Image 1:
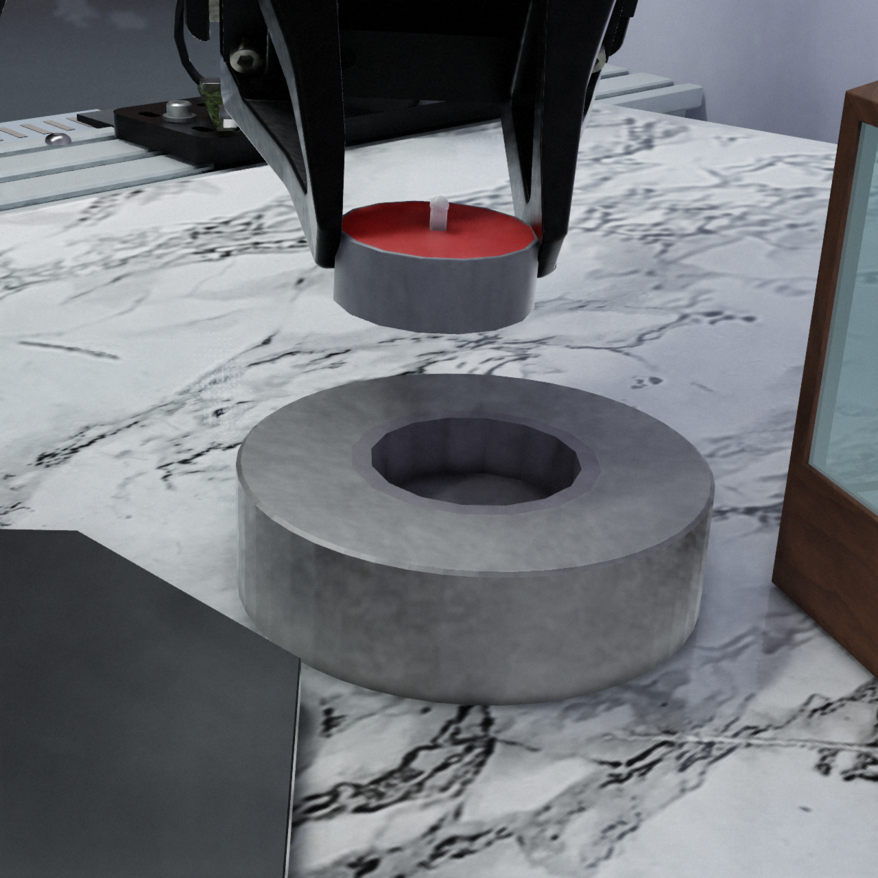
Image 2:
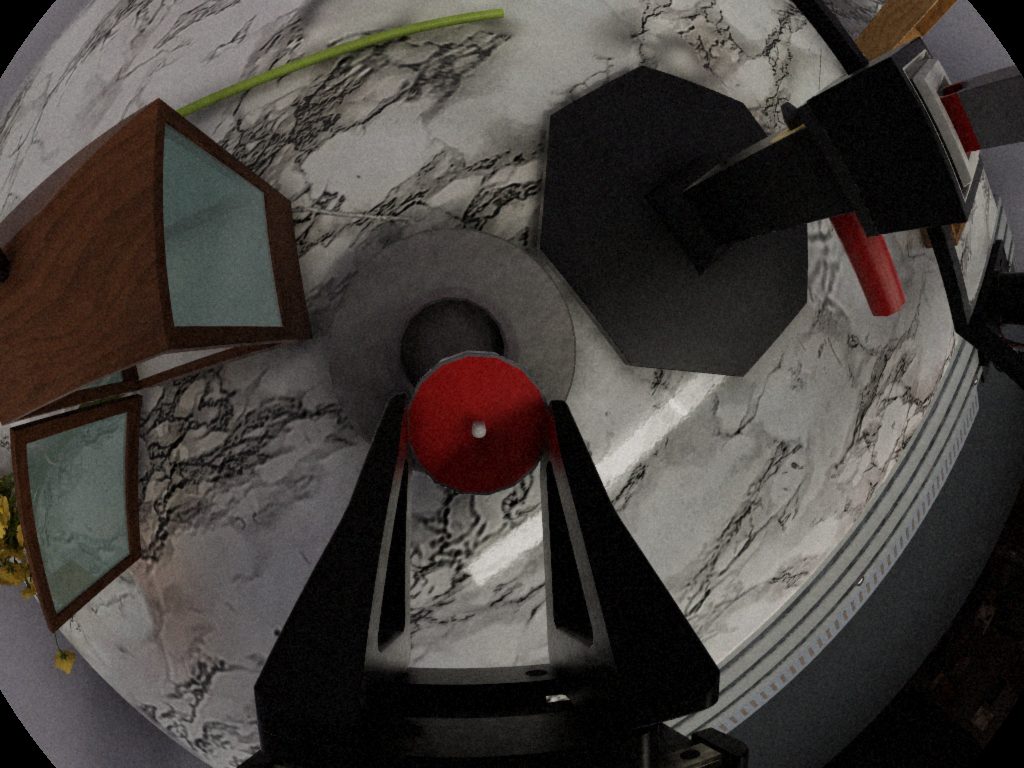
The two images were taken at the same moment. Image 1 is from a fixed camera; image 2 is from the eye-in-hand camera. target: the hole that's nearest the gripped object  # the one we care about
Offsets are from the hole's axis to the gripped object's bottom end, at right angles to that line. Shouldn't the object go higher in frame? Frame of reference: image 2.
Yes
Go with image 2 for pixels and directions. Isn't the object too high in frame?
No
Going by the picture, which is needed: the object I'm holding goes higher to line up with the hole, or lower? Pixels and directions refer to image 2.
higher
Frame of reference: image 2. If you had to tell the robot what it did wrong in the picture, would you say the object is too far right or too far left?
I'd say it's too far right.
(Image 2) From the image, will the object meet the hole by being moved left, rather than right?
Yes
